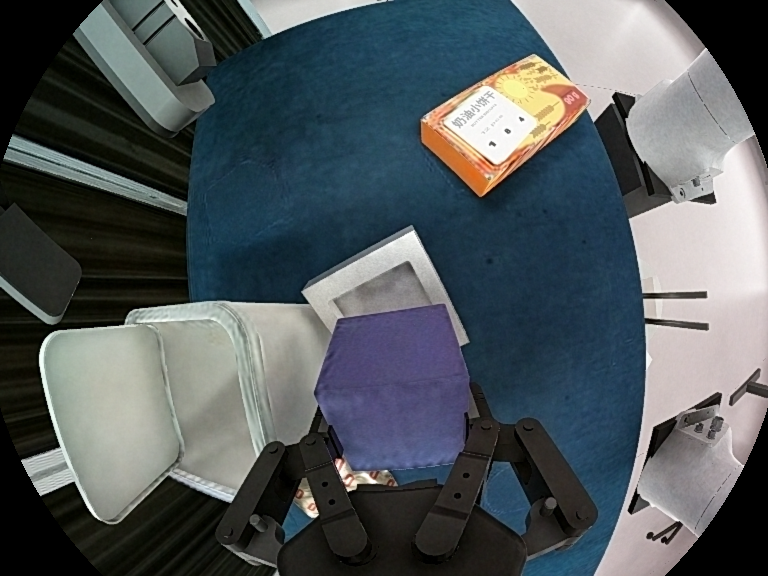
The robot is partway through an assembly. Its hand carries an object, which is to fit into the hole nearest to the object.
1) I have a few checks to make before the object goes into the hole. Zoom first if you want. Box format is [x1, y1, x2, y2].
[280, 190, 550, 460]
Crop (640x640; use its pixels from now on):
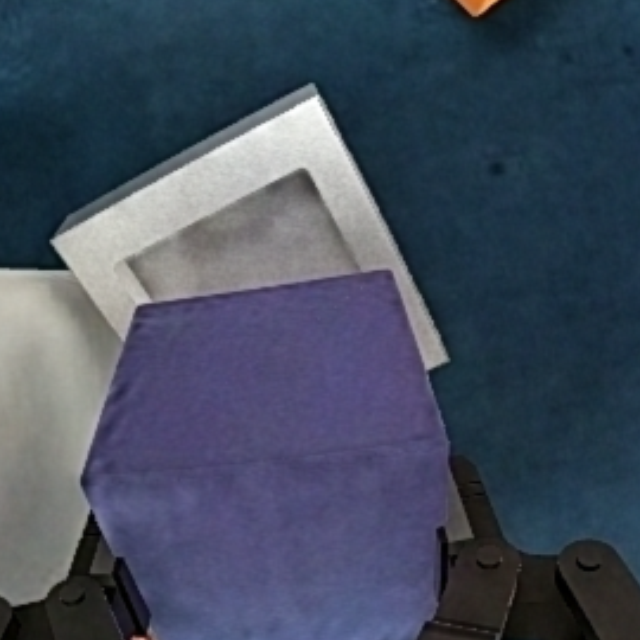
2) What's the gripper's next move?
Turn the object 19 deg counterclockwise, as seen from its rear end. Shift the object 7 mm left and 9 mm towards the camera. Then push it straight in.
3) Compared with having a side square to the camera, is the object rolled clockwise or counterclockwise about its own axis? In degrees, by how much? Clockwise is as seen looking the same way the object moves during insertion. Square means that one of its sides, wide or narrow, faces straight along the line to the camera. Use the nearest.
counterclockwise, 7 deg
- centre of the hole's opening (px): (259, 308)
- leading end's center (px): (282, 391)
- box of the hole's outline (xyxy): [109, 165, 400, 423]
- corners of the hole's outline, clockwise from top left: (109, 266), (305, 165), (400, 346), (222, 423)
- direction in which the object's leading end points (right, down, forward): [0.03, -0.40, 0.92]
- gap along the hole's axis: 34 mm
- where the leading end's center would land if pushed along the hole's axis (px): (279, 331)
